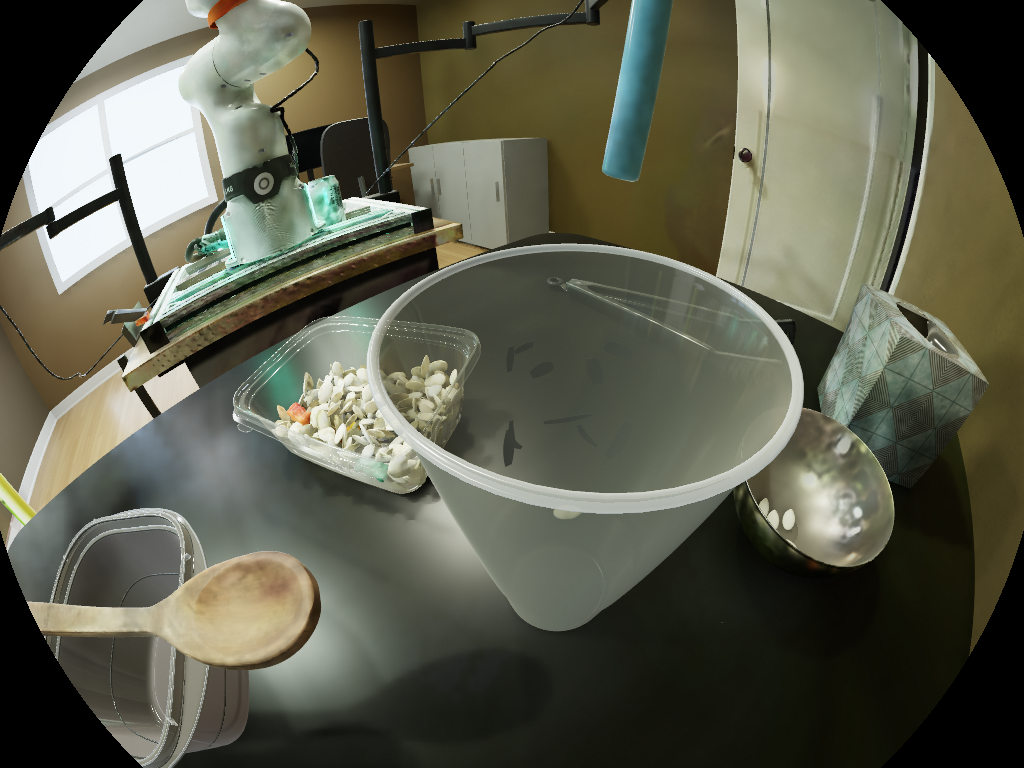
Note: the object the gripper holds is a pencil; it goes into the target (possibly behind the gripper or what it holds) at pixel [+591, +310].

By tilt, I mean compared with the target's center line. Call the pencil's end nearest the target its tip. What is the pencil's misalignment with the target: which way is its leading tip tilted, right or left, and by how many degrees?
Left, 10 degrees
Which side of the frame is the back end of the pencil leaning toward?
Right
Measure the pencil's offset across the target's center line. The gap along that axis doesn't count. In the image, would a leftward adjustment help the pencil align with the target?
Yes
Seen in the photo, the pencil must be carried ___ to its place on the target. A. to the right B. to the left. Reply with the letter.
B
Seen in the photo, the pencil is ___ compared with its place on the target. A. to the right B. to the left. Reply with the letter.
A
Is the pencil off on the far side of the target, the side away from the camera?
No
